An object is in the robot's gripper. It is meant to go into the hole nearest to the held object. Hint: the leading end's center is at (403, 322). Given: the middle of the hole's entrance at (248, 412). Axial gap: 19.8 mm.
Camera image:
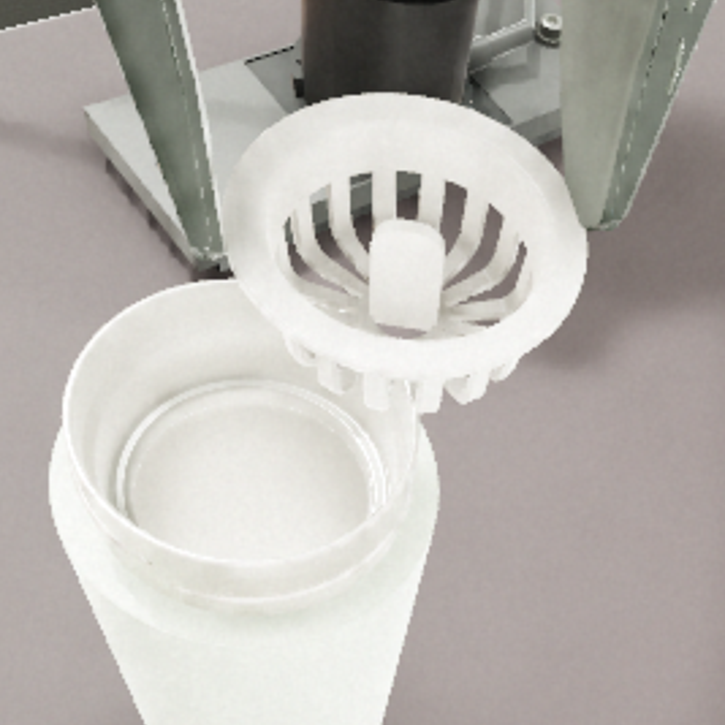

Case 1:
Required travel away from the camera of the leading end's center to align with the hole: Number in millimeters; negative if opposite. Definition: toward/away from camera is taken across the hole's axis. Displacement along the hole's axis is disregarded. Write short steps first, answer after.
Leading end at (403, 322), hole at (248, 412)
Gap along the axis ≈ 19.8 mm
Pushed straight in, it lands at (389, 411)
Its miss has a component of 13.8 px away from the camera
Scale that way ≈ 5.58 px/mm
Offset = 13.8 / 5.58 = 2.5 mm
Answer: -2.5
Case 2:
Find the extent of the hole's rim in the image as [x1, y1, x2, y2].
[71, 285, 411, 558]
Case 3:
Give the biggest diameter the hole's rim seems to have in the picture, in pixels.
341 px
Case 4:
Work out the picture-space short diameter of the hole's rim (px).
271 px
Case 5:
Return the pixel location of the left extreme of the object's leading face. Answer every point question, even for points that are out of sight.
(284, 313)
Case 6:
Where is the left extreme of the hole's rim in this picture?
(71, 397)
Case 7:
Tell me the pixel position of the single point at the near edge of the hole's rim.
(237, 558)
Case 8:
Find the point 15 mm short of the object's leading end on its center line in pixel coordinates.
(409, 236)
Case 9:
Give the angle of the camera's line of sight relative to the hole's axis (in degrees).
36°
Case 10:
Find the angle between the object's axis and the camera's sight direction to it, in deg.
40°
